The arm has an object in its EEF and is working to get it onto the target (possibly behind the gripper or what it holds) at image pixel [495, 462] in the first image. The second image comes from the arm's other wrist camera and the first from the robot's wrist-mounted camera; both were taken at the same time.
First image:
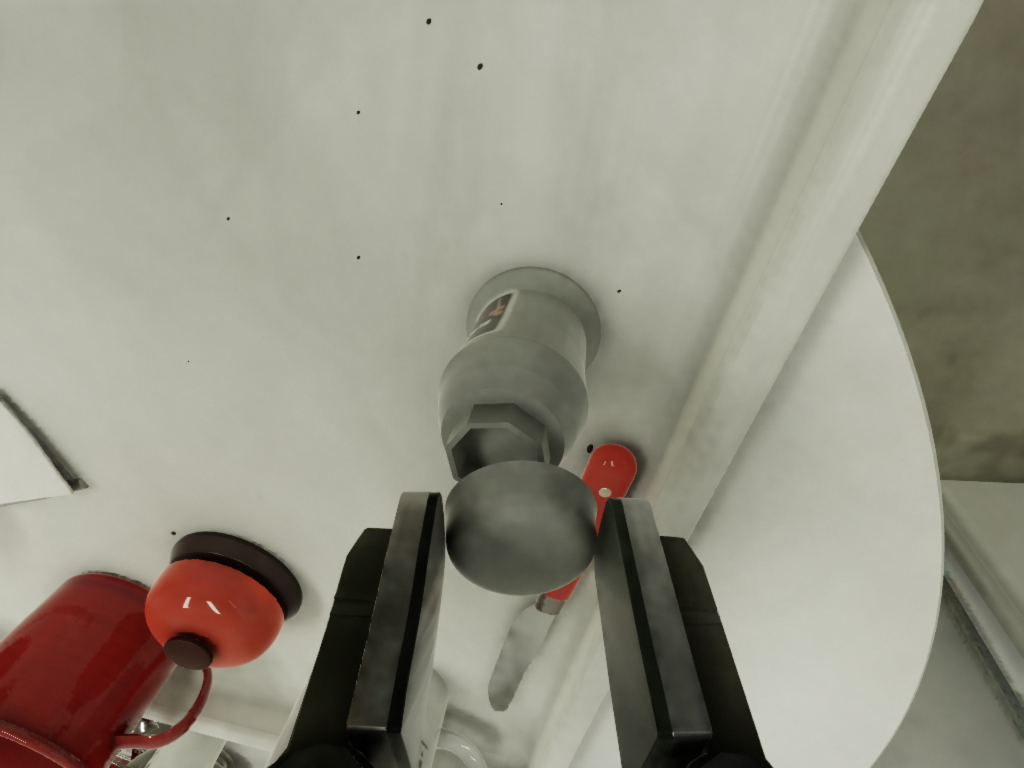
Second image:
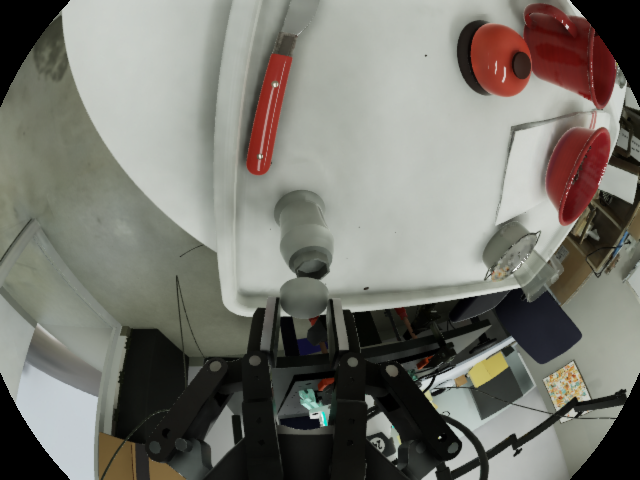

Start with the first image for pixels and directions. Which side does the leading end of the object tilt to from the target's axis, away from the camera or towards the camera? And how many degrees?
Towards, 3°

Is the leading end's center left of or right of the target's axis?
Right

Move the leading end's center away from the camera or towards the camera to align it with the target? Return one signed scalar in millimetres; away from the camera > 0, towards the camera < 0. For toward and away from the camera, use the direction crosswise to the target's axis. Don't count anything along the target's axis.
3

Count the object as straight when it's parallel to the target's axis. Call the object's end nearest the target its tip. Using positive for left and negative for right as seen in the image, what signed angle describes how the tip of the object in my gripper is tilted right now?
10°

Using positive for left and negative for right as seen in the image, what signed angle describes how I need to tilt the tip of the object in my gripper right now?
-10°
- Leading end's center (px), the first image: (520, 514)
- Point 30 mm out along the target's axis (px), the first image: (464, 572)
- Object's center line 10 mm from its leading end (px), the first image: (521, 558)
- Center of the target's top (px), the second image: (312, 271)
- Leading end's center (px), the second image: (304, 294)
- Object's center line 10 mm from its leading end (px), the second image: (303, 307)
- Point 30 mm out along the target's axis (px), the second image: (321, 309)
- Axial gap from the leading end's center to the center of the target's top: 16 mm
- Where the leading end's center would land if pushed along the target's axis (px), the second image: (300, 274)
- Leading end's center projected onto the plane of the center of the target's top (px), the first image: (531, 460)

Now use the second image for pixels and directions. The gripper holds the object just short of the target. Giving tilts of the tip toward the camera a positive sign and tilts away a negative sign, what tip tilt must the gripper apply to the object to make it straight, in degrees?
+6°
